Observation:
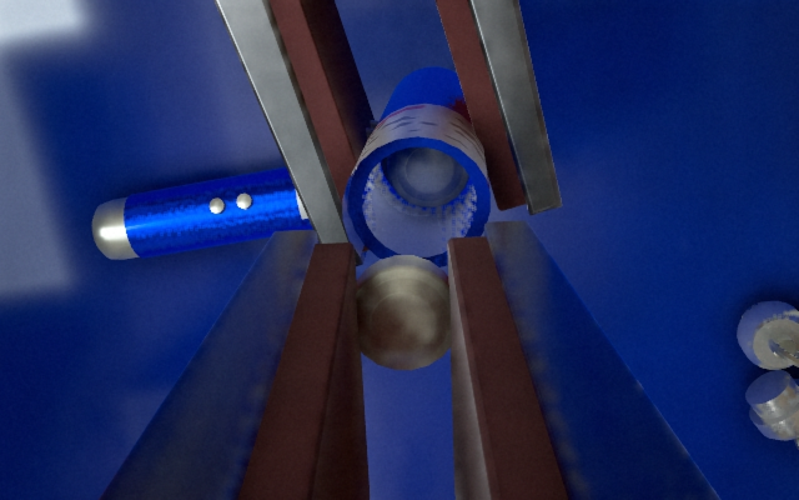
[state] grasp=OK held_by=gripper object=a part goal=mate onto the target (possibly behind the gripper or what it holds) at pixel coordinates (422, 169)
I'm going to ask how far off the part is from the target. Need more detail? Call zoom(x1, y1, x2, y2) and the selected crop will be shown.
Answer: zoom(200, 30, 560, 390)
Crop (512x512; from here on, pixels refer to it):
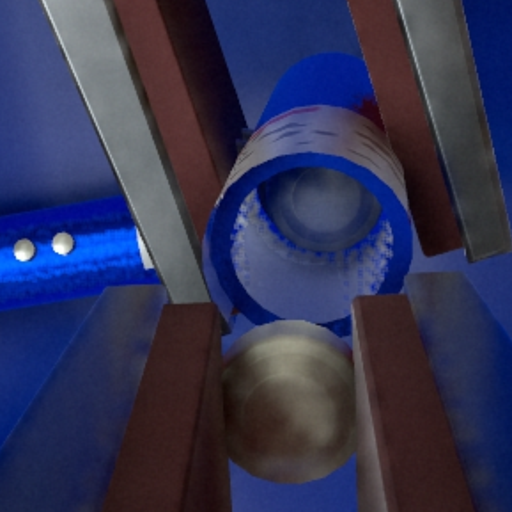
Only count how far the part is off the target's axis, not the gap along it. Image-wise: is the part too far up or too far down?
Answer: Too far down
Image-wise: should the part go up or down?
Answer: Up
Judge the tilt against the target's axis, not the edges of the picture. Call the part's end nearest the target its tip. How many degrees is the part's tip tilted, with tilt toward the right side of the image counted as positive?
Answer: -4°
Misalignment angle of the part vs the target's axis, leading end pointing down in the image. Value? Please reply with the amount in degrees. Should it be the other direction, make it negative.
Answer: 0
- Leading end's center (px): (290, 392)
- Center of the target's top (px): (316, 198)
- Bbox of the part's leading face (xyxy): [212, 318, 367, 463]
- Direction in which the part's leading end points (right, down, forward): [0.01, -0.31, 0.95]
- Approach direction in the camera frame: [0.08, -0.30, 0.95]
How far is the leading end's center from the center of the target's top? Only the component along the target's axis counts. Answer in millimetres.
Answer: Hard to tell from nearly end-on: roughly 21 to 32 mm. A look from the side would settle it.
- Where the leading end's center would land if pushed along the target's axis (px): (315, 276)
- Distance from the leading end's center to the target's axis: 6.0 mm
